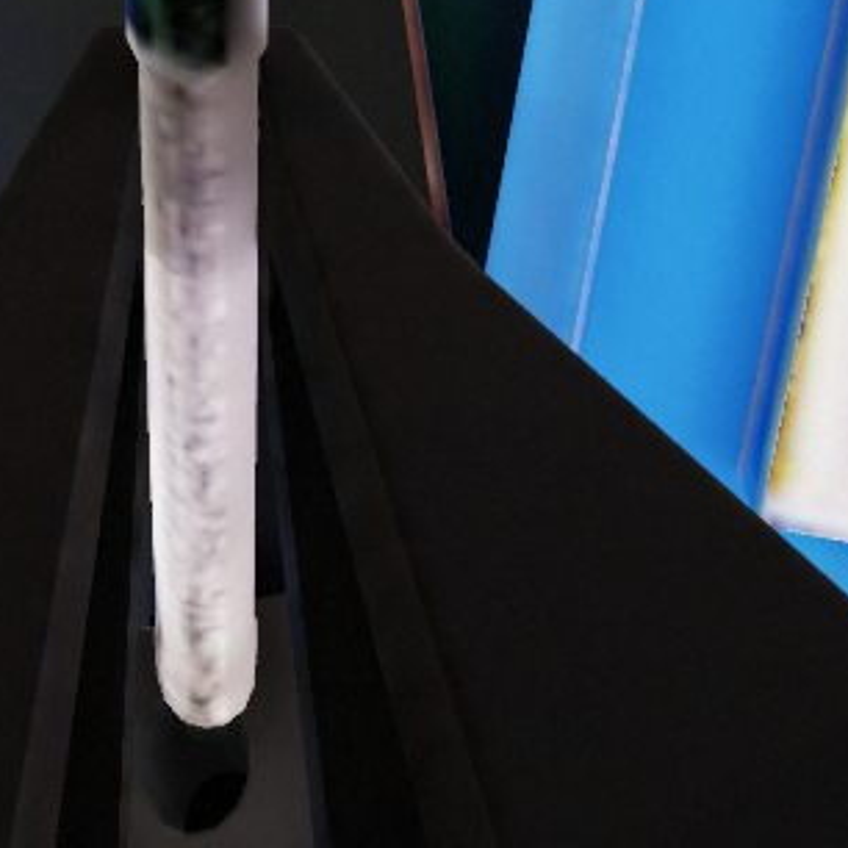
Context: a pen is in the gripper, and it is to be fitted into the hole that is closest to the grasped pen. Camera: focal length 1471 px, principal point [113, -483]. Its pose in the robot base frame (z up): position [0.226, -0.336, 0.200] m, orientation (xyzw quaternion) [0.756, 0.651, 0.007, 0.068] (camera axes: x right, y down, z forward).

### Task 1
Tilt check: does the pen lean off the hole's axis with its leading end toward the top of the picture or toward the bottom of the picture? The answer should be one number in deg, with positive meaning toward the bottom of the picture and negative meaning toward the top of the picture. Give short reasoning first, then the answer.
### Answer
Leading end at [206, 678]
50 mm back along its center line: [203, 324]
If it were straight, that would be at [113, 472]
The difference has a component of 149.3 px toward the top of the picture
At about 14.52 px/mm, that's 149.3 / 14.52 = 10.3 mm
Its rear end leans asin(10.3 / 50) = 12° that way, so its leading end points toward the bottom of the picture
=> 12

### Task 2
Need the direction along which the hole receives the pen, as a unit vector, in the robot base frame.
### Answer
[0.85, 0.00, -0.53]

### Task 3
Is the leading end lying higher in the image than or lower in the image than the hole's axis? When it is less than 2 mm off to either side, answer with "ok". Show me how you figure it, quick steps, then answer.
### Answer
Leading end at [206, 678], hole at [191, 755]
Gap along the axis ≈ 9.2 mm
Pushed straight in, it lands at [218, 706]
Its miss has a component of 47.8 px toward the top of the picture
Scale that way ≈ 13.25 px/mm
Offset = 47.8 / 13.25 = 3.6 mm
=> higher

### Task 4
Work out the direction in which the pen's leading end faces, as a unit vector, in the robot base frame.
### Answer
[0.93, -0.14, -0.34]

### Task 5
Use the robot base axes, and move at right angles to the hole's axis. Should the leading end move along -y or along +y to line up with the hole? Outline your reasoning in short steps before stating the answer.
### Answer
Move right ≈ -2.9 mm, along [0.01, 1.00, 0.01]
Move toward the bottom of the picture ≈ 3.6 mm, along [0.53, -0.01, 0.85]
y: -2.9 × 1.0 + 3.6 × -0.01 = -2.9 mm
=> -y

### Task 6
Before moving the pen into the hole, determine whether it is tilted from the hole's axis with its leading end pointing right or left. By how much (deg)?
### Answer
left, 8°

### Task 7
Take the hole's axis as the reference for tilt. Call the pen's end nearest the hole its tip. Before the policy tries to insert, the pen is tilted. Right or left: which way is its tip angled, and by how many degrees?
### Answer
Left, 8 degrees
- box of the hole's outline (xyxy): [133, 682, 248, 833]
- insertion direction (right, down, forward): [0.17, 0.78, 0.61]
